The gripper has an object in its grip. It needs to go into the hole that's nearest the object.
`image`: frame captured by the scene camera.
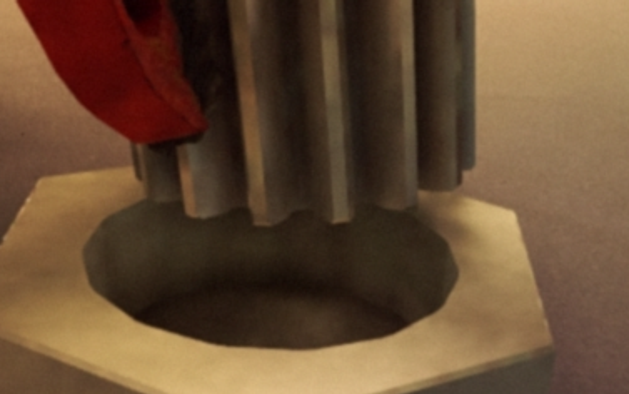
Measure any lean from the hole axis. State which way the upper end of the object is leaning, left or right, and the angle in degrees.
Left, 6 degrees
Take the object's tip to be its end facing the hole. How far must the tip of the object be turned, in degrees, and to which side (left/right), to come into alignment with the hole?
6 degrees, left
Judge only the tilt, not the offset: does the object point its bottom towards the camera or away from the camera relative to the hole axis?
Towards
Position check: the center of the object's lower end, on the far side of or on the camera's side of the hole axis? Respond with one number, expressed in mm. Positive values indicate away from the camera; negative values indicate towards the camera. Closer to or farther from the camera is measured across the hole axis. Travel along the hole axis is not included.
+14.6
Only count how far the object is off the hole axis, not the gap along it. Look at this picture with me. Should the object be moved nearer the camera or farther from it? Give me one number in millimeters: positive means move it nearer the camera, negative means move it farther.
+14.6 mm
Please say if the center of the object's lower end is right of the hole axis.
Yes
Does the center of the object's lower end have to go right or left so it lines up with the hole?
Left
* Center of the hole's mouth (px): [275, 254]
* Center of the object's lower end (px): [308, 167]
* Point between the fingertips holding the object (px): [303, 91]
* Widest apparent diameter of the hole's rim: 377 px
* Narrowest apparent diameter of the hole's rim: 167 px
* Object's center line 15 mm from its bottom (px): [298, 45]
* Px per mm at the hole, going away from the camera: 3.8
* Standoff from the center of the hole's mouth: 5.2 mm
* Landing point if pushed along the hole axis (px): [307, 205]
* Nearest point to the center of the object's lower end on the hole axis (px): [276, 213]
